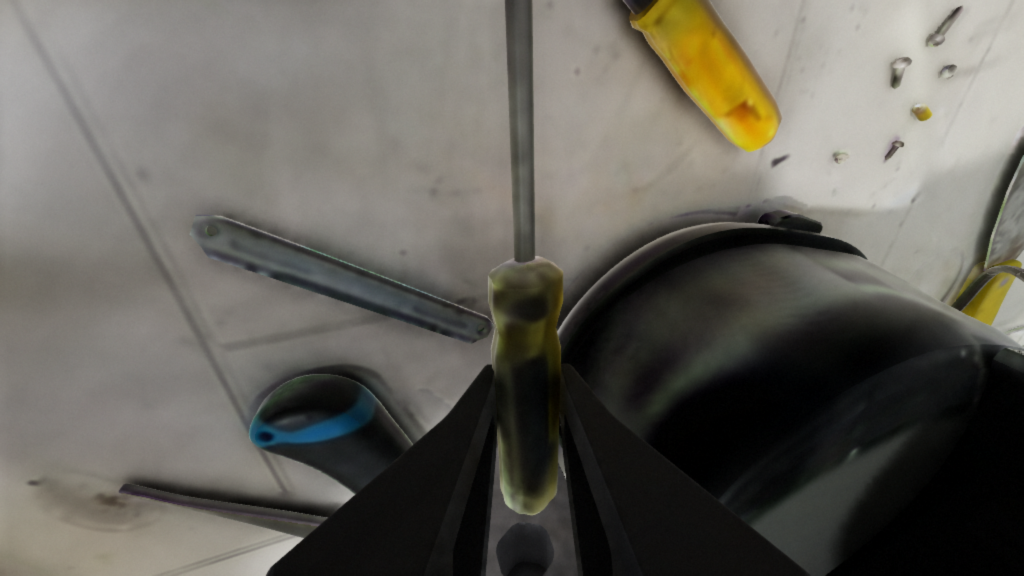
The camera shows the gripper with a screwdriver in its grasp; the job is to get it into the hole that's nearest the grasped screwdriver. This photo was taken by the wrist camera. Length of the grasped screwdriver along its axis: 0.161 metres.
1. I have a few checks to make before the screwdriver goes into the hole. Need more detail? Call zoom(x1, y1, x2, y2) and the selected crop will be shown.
zoom(390, 286, 680, 576)
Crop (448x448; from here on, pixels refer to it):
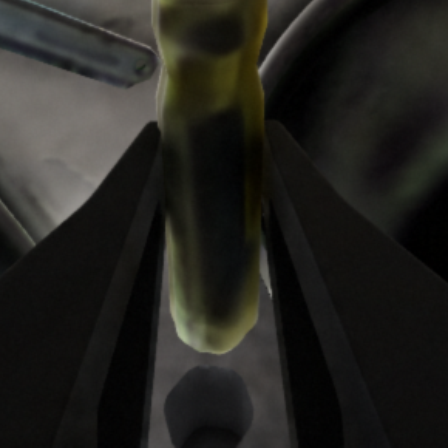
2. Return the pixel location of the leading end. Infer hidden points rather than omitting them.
[214, 328]
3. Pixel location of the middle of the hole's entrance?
[208, 409]
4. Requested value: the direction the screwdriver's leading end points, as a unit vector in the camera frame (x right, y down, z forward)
[0.04, 0.90, 0.43]
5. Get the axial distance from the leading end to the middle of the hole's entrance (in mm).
38.0
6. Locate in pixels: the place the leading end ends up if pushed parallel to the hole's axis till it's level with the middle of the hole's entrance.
[217, 415]
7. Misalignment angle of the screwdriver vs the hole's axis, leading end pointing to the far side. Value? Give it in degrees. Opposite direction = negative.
-4
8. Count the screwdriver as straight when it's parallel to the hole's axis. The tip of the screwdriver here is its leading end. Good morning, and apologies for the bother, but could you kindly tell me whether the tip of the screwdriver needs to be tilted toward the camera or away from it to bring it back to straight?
Away
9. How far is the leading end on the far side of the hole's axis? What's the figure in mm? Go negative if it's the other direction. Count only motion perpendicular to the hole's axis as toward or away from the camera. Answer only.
-1.6
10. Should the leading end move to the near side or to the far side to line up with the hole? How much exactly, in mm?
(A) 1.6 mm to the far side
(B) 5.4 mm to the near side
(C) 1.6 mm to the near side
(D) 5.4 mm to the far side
A
